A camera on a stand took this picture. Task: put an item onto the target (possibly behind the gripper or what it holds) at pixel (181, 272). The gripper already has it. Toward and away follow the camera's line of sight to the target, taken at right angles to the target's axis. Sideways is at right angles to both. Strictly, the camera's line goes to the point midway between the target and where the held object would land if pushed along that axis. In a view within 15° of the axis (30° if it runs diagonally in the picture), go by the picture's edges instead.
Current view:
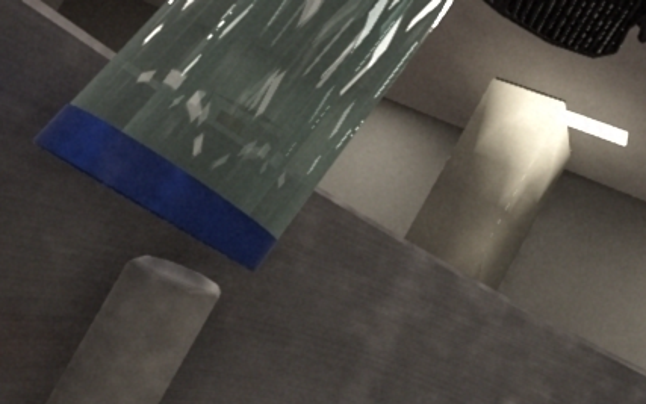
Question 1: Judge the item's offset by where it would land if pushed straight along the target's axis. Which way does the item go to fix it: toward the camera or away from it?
Away from the camera, 2.9 mm.

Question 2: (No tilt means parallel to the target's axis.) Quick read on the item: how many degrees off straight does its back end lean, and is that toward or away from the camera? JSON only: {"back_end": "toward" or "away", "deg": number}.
{"back_end": "away", "deg": 8}

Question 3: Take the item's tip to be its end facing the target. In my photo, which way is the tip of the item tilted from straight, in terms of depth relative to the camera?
Toward the camera

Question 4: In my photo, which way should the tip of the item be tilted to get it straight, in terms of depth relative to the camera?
Away from the camera

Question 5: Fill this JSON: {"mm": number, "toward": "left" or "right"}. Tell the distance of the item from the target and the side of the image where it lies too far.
{"mm": 5.7, "toward": "left"}

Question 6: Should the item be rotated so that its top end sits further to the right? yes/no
no

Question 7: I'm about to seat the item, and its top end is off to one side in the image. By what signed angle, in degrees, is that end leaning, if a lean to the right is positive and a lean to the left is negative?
7°

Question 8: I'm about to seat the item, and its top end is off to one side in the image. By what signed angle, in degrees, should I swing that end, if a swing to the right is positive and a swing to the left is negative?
-7°
